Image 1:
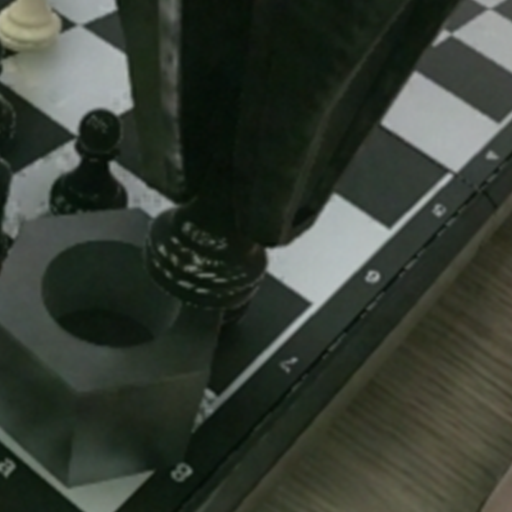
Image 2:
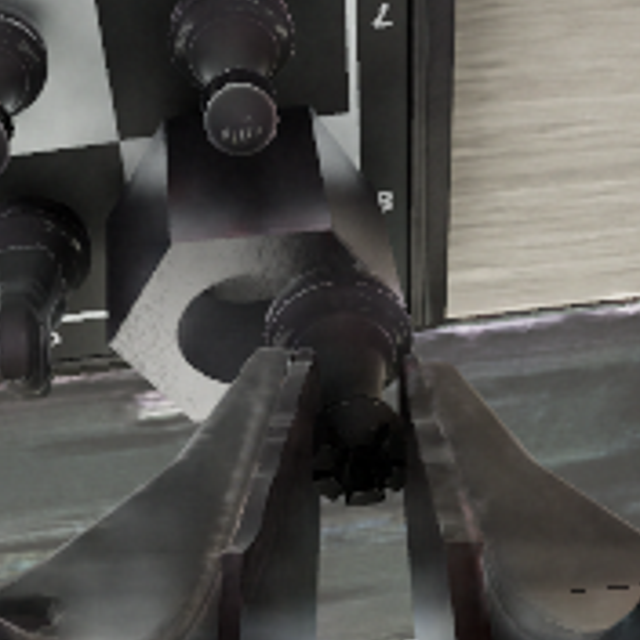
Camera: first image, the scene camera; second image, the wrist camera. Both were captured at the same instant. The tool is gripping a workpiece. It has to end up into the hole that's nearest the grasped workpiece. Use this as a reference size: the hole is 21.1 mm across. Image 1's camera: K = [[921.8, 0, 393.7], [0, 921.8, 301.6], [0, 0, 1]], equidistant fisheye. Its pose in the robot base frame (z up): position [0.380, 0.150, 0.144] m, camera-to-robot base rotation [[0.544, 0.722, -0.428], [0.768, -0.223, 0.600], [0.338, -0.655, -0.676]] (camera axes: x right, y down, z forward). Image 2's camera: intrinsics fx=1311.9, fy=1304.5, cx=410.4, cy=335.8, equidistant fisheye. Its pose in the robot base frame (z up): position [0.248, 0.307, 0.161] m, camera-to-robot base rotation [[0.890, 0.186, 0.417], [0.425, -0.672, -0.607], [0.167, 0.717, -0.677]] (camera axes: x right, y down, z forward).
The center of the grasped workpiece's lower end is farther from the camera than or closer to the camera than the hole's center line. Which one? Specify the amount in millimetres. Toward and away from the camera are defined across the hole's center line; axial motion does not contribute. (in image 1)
farther, 1 mm
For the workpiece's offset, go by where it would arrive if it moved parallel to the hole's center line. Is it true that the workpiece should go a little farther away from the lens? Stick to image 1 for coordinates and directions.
No
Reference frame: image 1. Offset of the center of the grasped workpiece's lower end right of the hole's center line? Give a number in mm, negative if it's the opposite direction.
12
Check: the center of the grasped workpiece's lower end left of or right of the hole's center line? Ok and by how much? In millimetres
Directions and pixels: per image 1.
right, 12 mm
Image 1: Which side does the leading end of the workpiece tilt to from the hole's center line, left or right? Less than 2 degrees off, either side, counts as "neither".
left
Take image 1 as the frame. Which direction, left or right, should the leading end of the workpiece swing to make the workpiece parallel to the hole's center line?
right
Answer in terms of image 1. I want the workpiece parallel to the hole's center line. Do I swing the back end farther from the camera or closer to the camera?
closer
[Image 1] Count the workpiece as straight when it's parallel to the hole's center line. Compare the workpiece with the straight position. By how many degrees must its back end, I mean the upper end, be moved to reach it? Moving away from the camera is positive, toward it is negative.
-10°
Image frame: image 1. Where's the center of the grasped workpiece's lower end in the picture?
(199, 270)
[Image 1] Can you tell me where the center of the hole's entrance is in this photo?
(111, 290)
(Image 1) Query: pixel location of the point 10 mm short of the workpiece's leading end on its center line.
(220, 215)
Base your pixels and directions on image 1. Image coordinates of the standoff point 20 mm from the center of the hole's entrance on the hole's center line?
(130, 189)
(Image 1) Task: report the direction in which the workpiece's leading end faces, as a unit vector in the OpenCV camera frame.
[-0.40, 0.75, 0.53]
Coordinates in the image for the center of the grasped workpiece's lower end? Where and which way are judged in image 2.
(335, 322)
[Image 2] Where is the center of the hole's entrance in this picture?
(257, 331)
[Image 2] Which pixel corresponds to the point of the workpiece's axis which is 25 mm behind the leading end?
(360, 455)
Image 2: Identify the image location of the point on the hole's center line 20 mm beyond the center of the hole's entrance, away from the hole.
(272, 451)
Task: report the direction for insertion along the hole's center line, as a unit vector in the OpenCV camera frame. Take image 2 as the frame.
[-0.17, -0.72, 0.68]
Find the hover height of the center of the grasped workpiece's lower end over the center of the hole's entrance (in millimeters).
7 mm
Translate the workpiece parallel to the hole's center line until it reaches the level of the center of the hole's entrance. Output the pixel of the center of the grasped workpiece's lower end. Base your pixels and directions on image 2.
(328, 283)
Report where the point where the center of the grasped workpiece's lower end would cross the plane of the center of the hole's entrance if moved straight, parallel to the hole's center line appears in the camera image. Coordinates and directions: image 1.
(190, 302)
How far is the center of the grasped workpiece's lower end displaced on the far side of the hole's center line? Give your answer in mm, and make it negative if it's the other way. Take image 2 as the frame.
-7
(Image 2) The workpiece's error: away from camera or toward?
Toward the camera.
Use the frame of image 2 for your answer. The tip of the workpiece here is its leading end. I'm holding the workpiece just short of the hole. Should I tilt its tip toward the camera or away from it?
Toward the camera.
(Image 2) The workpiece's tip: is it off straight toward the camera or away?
Away, by 11°.
